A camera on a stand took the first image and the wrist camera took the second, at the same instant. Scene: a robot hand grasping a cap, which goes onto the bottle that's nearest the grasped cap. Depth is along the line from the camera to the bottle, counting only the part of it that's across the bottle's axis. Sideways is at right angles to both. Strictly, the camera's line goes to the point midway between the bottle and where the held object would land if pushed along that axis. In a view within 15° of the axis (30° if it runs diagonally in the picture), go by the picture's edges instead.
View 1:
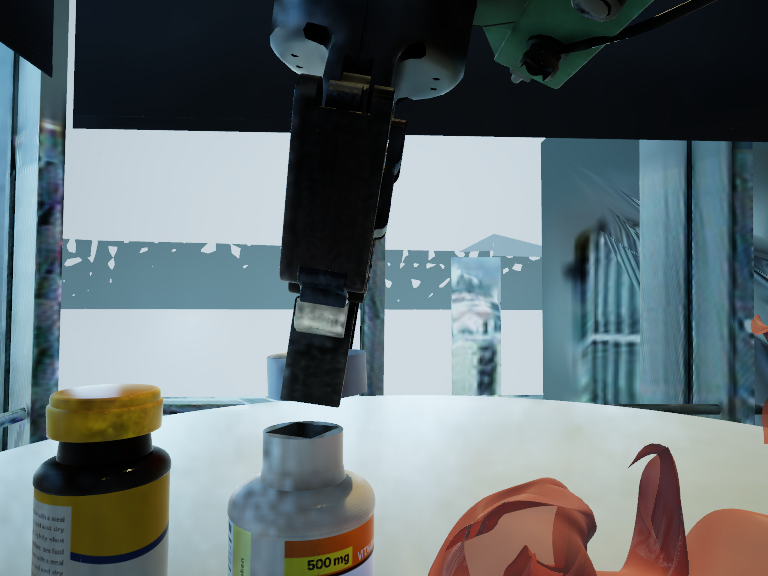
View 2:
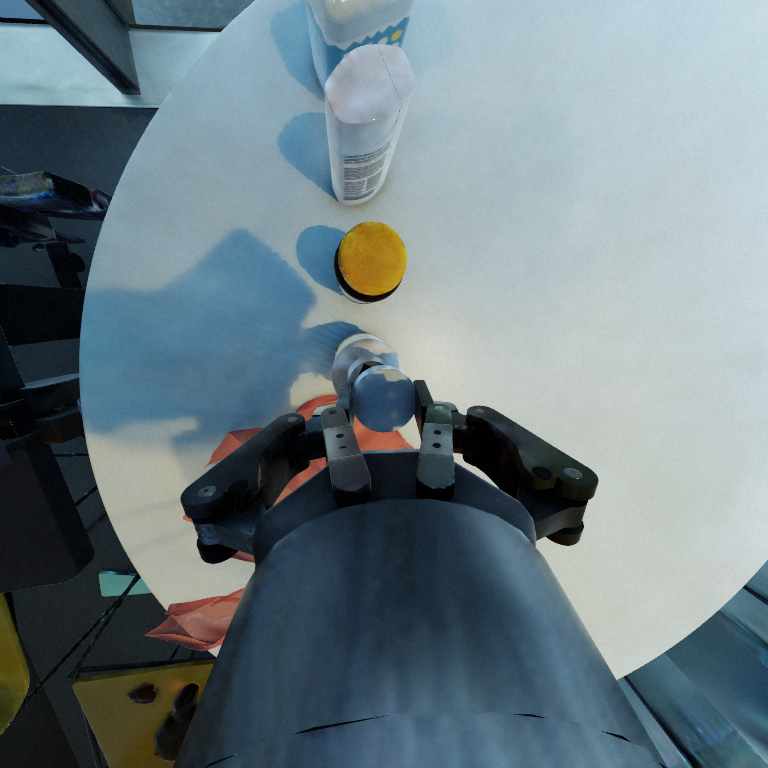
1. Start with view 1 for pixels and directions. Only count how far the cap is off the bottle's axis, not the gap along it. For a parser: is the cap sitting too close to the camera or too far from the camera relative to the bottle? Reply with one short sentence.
It is too far from the camera.
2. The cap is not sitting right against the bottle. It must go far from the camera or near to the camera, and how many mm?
Near to the camera, by 4.6 mm.
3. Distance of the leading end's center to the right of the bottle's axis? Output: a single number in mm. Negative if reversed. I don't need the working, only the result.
5.7
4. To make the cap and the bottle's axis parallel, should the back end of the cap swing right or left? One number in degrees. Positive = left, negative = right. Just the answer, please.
-3
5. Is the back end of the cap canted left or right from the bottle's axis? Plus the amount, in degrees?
left, 3°
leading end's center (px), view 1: [318, 392]
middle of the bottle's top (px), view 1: [303, 429]
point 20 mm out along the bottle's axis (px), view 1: [303, 377]
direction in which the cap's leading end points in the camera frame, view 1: [0.05, 1.00, -0.04]
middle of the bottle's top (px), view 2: [371, 383]
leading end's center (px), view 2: [382, 395]
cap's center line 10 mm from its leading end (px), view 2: [384, 399]
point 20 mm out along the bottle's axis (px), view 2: [374, 390]
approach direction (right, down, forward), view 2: [-0.13, -0.23, 0.96]
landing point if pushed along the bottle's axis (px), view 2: [379, 390]
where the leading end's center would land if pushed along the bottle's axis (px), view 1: [317, 426]
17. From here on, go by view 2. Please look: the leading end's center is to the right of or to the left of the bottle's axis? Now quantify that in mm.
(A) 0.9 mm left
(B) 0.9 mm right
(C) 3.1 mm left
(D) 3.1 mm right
D
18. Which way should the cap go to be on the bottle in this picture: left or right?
left
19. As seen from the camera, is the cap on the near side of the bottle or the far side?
far
